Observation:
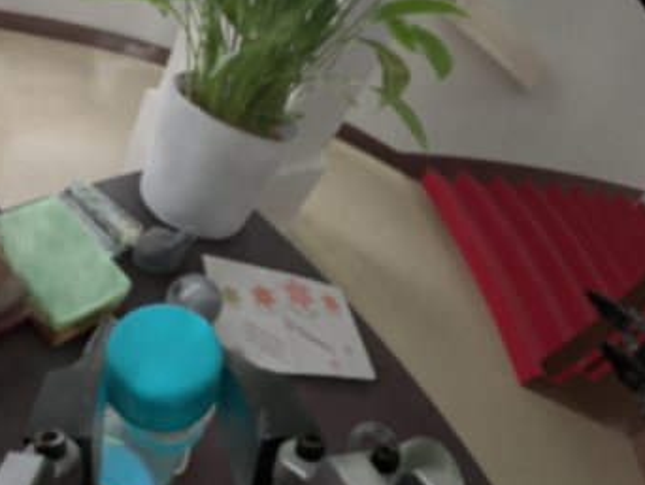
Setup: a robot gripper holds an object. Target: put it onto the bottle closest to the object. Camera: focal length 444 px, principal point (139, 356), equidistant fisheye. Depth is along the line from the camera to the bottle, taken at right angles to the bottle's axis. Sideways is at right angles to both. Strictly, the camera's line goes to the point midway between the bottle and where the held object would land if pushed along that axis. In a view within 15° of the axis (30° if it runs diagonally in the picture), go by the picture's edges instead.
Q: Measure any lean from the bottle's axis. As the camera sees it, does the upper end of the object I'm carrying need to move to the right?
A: Yes
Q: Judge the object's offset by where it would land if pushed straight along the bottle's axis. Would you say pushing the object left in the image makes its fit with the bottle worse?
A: Yes
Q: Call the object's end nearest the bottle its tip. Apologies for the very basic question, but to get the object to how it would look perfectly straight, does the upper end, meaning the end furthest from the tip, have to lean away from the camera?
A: Yes
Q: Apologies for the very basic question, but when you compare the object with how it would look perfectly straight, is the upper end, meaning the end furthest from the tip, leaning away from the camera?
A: No
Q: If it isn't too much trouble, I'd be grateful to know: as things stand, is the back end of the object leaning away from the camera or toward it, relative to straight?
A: Toward
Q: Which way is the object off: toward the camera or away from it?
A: Toward the camera, 7.1 mm.
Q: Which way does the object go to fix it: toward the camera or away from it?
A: Away from the camera, 7.1 mm.
